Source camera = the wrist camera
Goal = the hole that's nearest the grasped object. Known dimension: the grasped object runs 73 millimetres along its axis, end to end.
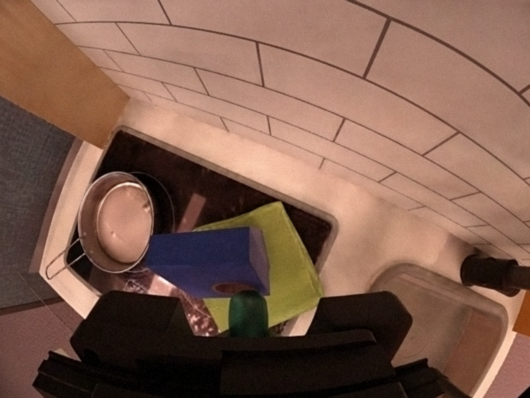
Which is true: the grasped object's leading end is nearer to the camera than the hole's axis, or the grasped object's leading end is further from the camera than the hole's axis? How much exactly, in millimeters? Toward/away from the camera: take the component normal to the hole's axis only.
Hard to tell from this view: somewhere between 10.0 mm nearer and 2.0 mm further. A closer look or another angle would help.
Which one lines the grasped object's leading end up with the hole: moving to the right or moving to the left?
Left
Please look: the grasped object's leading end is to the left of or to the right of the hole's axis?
Right
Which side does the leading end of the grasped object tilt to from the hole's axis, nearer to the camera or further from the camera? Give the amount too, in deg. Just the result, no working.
0.6 degrees further
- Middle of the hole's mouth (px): [234, 289]
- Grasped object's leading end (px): [247, 289]
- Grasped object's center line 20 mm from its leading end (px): [247, 317]
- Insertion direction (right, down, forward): [-0.03, -0.81, 0.58]
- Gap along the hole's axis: 0.9 mm
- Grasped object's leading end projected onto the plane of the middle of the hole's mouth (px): [247, 288]
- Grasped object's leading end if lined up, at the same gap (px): [234, 290]
